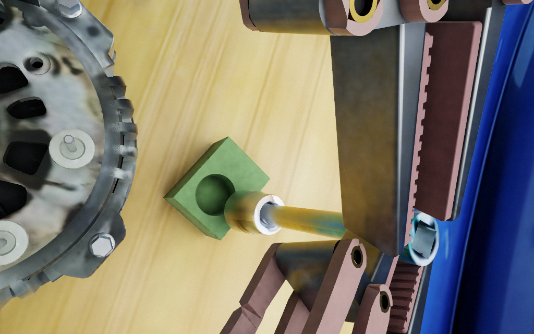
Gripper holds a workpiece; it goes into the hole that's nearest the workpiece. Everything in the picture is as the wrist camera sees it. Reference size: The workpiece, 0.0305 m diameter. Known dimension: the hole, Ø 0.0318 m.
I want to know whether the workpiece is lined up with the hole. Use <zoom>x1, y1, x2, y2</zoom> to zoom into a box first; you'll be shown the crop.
<zoom>140, 80, 350, 290</zoom>
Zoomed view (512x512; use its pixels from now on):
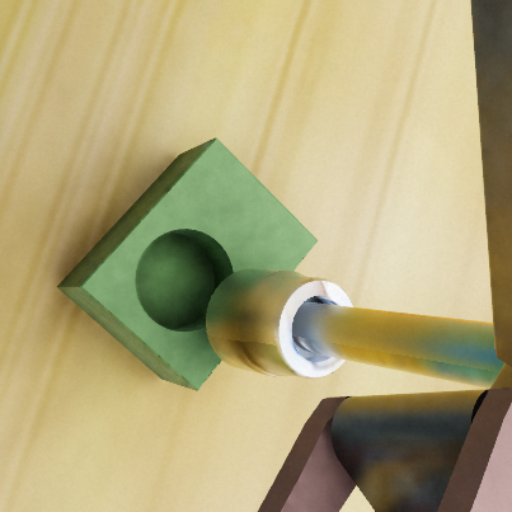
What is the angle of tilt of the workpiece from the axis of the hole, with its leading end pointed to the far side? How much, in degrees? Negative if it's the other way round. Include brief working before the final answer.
Leading end at (248, 318)
50 mm back along its center line: (351, 333)
If it were straight, that would be at (323, 324)
The difference has a component of 29.5 px to the far side
At about 3.46 px/mm, that's 29.5 / 3.46 = 8.5 mm
Its back end leans asin(8.5 / 50) = 10° that way, so its leading end points to the near side
=> -10
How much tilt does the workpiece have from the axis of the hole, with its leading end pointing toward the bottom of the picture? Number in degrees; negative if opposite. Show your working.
Leading end at (248, 318)
50 mm back along its center line: (351, 333)
If it were straight, that would be at (323, 324)
The difference has a component of 8.4 px toward the bottom of the picture
At about 3.96 px/mm, that's 8.4 / 3.96 = 2.1 mm
Its back end leans asin(2.1 / 50) = 2° that way, so its leading end points toward the top of the picture
=> -2
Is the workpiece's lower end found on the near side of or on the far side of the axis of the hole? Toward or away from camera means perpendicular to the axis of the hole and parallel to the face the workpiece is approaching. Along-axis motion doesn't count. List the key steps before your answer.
Leading end at (248, 318), hole at (185, 280)
Gap along the axis ≈ 12.1 mm
Pushed straight in, it lands at (234, 317)
Its miss has a component of 49.6 px to the far side
Scale that way ≈ 3.01 px/mm
Offset = 49.6 / 3.01 = 16.5 mm
=> far side
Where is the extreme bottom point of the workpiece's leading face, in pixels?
(245, 369)
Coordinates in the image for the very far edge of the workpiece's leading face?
(289, 318)
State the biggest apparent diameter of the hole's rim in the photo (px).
103 px
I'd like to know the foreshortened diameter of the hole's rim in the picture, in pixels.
98 px
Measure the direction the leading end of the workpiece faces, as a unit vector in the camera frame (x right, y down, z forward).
[-0.59, 0.03, 0.81]
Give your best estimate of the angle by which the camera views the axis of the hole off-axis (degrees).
18°
